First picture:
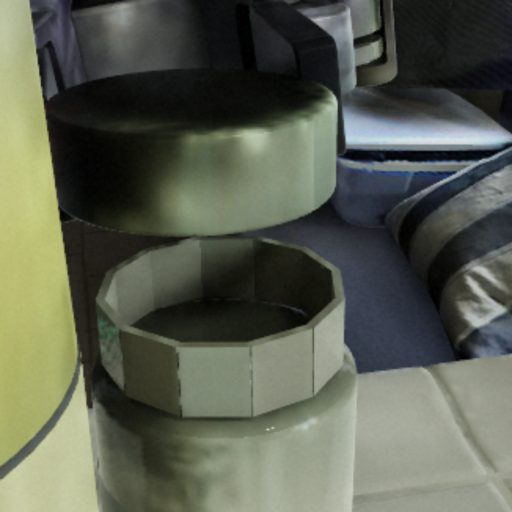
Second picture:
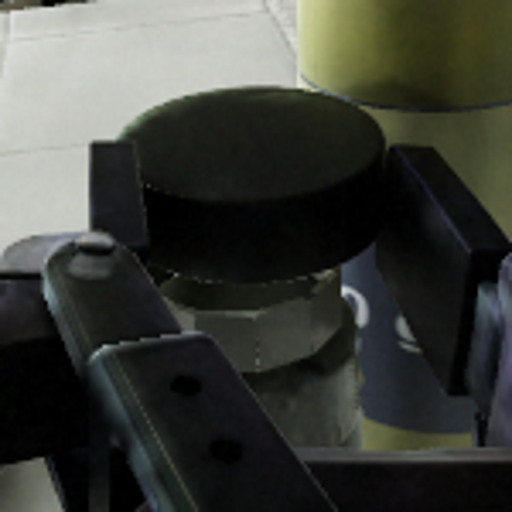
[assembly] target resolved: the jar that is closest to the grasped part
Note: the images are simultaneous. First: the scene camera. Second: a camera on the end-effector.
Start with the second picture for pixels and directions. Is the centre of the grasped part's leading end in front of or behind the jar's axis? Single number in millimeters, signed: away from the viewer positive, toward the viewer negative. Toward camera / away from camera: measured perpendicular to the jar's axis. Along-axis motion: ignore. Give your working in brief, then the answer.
The second picture: bottom at x=250, y=213, jar at x=235, y=256
The first picture: bottom at x=194, y=185, jar at x=220, y=284
Let g be the gap along the axis, d the offset away from the second picture's camera, and s the offset to the right in the second picture
s ≈ 3.1 mm
In the second picture it looks 6.9 mm out along the axis: 0.86 g + 0.52 d = 6.9
In the first picture it looks 15.7 mm out along the axis: 0.89 g - 0.45 d - 0.02 s = 15.7
Solving: g = 13.3 mm, d = -8.7 mm
=> -8.7
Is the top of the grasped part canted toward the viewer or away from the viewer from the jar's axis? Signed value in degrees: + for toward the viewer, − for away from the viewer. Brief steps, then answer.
If it were straight, the grasped part would be seen about 61° from end-on
It's seen about 60° from end-on
Its top leans 61 - 60 = 1° toward the viewer, so its bottom points away from the viewer
=> 1
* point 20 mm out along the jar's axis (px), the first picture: x=215, y=162
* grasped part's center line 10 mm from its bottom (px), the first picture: x=192, y=124
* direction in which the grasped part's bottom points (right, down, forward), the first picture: [0.02, 0.93, 0.38]
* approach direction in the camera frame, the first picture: [0.02, 0.92, 0.40]
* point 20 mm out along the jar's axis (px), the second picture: x=227, y=156
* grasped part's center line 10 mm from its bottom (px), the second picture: x=246, y=161
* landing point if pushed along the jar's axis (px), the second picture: x=254, y=281
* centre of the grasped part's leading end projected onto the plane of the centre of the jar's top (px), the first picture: x=198, y=261
